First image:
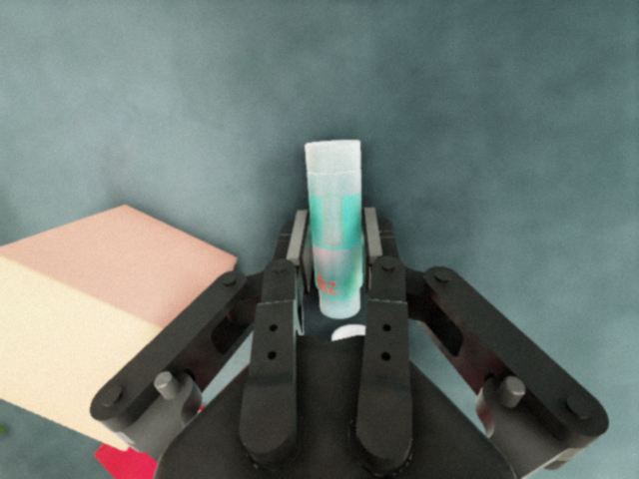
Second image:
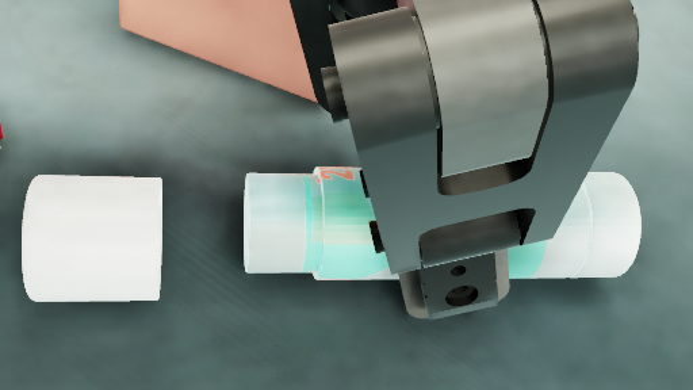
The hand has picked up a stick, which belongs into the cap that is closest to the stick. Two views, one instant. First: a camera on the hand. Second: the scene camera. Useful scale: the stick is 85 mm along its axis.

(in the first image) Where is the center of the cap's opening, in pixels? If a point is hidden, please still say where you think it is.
(353, 337)
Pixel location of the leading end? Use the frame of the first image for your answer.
(340, 307)
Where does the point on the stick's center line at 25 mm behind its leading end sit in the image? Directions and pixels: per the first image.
(338, 265)
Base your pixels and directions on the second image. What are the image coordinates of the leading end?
(245, 222)
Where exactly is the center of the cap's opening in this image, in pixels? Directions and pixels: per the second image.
(160, 238)
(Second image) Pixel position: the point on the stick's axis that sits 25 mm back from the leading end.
(360, 223)
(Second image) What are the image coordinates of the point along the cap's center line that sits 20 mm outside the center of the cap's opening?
(259, 239)
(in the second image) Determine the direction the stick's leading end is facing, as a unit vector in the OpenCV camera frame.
[-0.98, -0.01, -0.18]
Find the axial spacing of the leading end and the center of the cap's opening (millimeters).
18
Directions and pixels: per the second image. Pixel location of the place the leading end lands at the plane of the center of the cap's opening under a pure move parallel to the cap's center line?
(161, 221)
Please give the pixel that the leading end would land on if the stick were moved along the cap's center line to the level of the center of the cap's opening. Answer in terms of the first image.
(341, 335)
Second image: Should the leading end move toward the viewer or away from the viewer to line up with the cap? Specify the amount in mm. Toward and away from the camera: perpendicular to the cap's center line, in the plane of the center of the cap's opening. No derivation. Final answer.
6 mm toward
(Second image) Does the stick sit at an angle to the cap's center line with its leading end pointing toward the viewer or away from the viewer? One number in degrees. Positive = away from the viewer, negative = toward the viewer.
2
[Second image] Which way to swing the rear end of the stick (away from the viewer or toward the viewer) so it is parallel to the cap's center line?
Away
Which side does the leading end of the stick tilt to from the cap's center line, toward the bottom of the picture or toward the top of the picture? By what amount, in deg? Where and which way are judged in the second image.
0°
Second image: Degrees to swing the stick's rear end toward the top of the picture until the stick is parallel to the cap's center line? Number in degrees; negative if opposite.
0
